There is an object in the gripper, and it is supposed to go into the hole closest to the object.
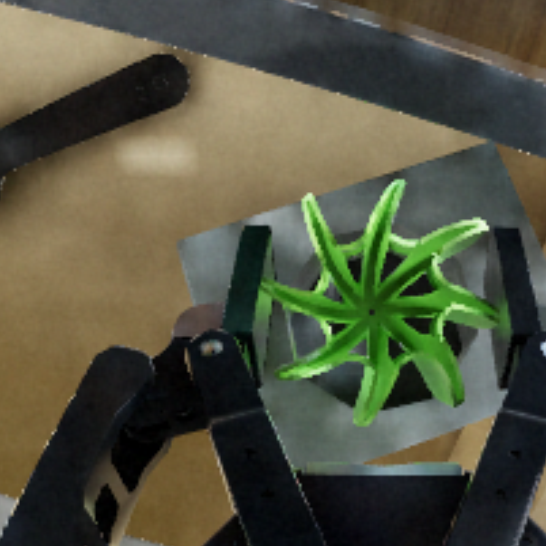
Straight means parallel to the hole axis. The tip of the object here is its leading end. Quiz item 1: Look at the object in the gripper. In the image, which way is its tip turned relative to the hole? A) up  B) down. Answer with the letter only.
A

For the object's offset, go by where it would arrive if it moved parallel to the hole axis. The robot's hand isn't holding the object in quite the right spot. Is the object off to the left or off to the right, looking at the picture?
It's off to the left.

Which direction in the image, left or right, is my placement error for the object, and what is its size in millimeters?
Left, 2.6 mm

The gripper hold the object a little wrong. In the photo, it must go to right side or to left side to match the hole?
Right side
